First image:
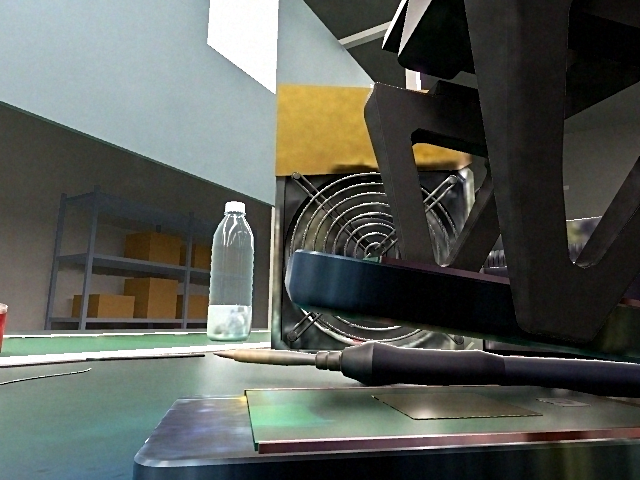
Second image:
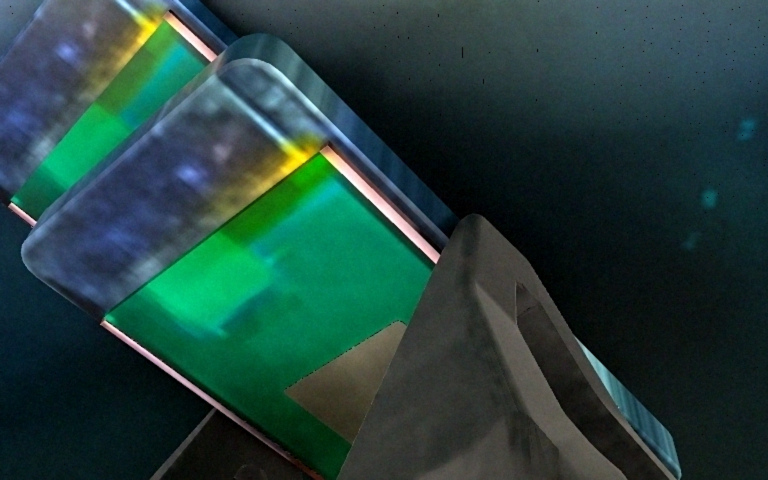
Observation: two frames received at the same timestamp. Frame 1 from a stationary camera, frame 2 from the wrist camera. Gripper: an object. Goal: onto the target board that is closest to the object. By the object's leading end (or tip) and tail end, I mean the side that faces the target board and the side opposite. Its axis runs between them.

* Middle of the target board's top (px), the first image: (440, 403)
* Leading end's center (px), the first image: (489, 332)
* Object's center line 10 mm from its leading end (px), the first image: (494, 295)
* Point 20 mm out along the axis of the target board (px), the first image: (437, 311)
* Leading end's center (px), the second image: (381, 329)
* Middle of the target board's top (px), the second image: (257, 261)
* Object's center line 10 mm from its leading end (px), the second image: (378, 370)
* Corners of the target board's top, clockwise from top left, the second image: (167, 9), (504, 315), (326, 456), (3, 205)
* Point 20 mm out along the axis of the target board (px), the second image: (234, 315)
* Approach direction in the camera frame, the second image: [0.06, -0.45, 0.89]
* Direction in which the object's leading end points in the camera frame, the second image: [0.06, -0.61, 0.79]
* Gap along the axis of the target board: 14.9 mm
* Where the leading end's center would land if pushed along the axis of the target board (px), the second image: (386, 288)
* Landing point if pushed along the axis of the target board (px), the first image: (492, 391)
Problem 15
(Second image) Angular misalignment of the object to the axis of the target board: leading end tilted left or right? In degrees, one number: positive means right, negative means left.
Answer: -3
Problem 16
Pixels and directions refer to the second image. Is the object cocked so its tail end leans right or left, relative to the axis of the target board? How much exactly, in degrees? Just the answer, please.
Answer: Right, 3°
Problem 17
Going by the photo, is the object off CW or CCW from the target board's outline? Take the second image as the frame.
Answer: It's off 5° CW.
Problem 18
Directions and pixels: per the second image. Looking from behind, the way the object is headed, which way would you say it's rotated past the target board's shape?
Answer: Clockwise.
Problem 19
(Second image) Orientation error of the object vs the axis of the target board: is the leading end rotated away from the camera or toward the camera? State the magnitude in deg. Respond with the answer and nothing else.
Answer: Toward, 10°
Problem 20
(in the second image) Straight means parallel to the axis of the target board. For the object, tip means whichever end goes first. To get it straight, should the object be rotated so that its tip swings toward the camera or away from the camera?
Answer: Away from the camera
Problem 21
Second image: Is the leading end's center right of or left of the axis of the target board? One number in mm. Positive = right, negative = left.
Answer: 25.7
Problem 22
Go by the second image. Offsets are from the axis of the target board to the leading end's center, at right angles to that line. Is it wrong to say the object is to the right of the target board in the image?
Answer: No
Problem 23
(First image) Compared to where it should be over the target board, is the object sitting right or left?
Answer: right
